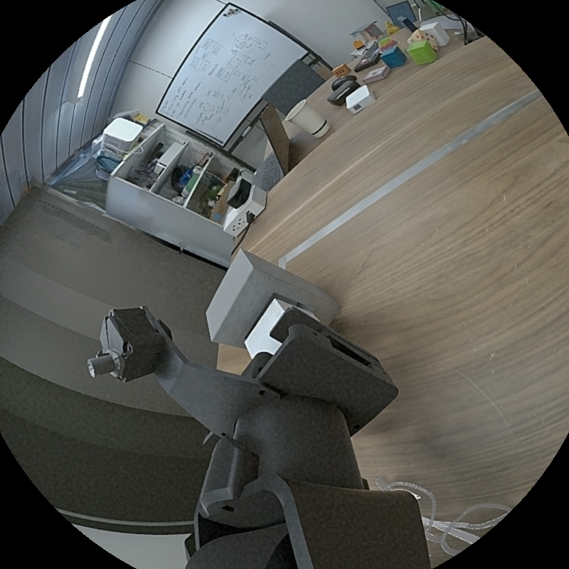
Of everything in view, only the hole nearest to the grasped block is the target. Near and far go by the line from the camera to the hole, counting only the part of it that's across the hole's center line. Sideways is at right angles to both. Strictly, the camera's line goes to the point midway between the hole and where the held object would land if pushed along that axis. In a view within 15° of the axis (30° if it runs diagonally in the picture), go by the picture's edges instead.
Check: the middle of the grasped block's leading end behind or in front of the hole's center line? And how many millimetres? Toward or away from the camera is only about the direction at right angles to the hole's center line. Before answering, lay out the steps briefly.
Leading end at [279, 327], hole at [280, 323]
Gap along the axis ≈ 7.9 mm
Pushed straight in, it lands at [276, 322]
Its miss has a component of 3.3 px toward the viewer
Scale that way ≈ 0.72 px/mm
Offset = 3.3 / 0.72 = 4.6 mm
Final answer: in front, 4.6 mm
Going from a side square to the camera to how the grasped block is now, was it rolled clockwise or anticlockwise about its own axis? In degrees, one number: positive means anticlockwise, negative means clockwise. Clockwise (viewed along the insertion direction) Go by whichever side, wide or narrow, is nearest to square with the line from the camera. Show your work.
Across its leading end, its midline runs from [264, 346] to [294, 305]
Square to the camera, that would run from [256, 341] to [301, 312]
So it's rolled about 30° anticlockwise
Final answer: 30
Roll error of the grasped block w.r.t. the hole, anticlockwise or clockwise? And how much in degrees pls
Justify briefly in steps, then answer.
Across its leading end, its midline runs from [264, 346] to [294, 305]
Matched to the hole, that would run from [265, 346] to [294, 305]
So it's rolled about 2° clockwise
Final answer: clockwise, 2°
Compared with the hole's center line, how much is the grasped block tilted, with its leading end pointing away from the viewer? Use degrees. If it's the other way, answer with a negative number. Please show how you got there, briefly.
Leading end at [279, 327]
10 mm back along its center line: [283, 333]
If it were straight, that would be at [283, 333]
The difference has a component of 0.4 px away from the viewer
At about 0.73 px/mm, that's 0.4 / 0.73 = 0.5 mm
Its rear end leans asin(0.5 / 10) = 3° that way, so its leading end points toward the viewer
Final answer: -3
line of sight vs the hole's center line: 44°
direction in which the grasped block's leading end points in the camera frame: [-0.43, -0.49, 0.76]
